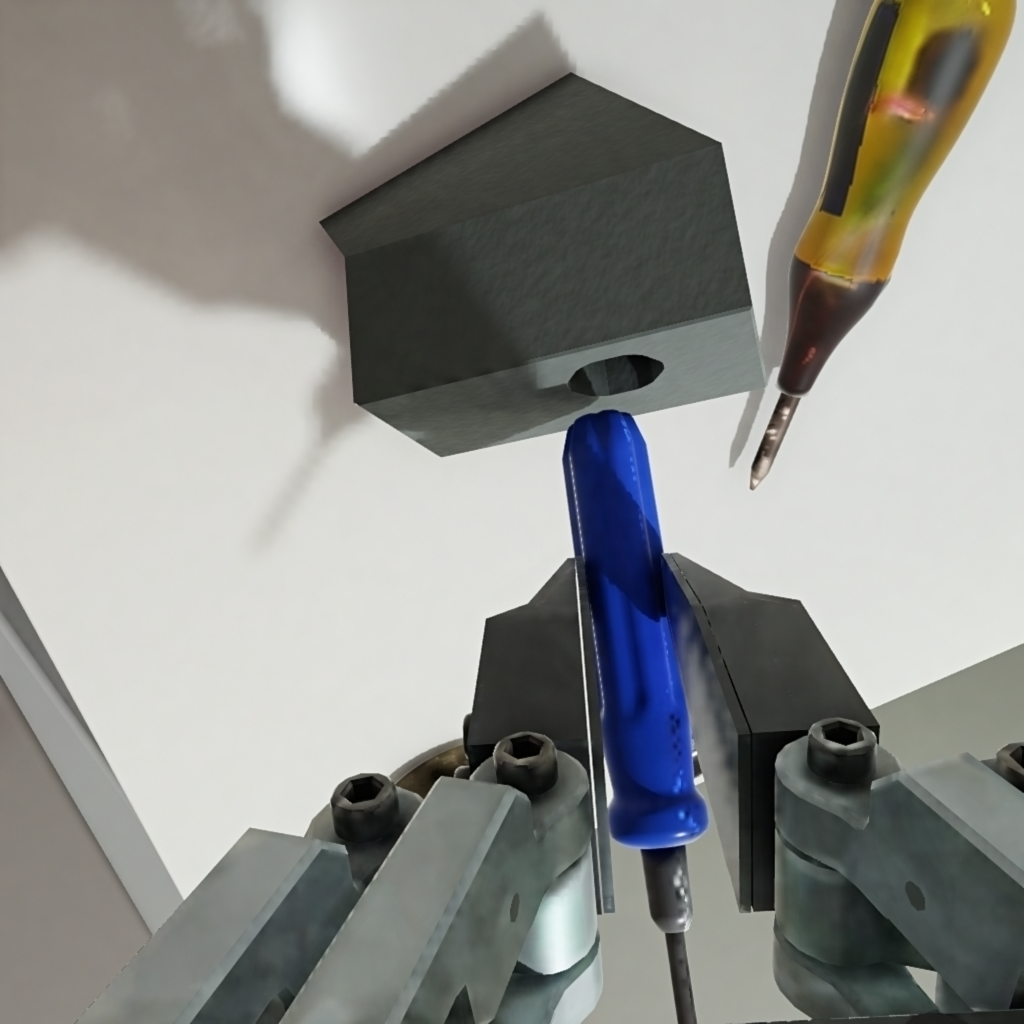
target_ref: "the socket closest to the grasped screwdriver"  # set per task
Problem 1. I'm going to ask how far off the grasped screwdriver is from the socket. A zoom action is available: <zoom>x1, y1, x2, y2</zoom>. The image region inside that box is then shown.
<zoom>410, 240, 900, 730</zoom>
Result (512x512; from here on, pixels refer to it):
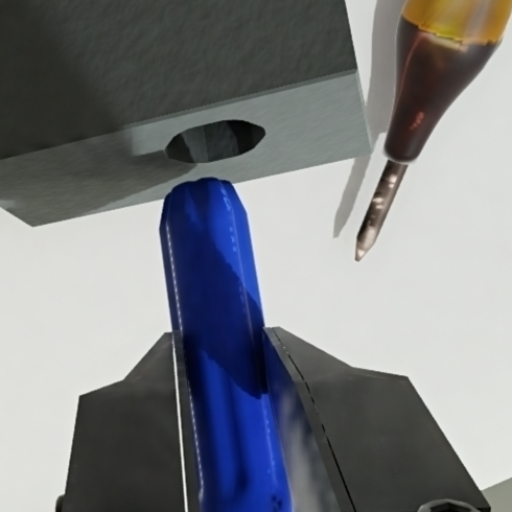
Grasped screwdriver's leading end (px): (197, 185)
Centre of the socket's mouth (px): (214, 142)
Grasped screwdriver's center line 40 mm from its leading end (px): (234, 437)
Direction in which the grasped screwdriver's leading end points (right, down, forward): [-0.11, -0.97, 0.23]
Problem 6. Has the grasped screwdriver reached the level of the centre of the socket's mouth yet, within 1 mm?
No
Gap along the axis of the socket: 6 mm
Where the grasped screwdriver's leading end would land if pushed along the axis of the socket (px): (193, 152)
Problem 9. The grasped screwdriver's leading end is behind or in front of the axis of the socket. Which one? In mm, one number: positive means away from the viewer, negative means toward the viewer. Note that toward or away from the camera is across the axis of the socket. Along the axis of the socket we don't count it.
3
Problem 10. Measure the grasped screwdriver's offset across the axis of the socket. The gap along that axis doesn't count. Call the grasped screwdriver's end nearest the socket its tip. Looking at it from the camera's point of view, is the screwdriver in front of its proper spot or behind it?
behind
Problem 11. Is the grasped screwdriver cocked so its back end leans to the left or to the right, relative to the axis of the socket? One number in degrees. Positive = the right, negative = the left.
1
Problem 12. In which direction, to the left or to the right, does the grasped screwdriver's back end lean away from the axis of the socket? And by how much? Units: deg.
Right, 1°
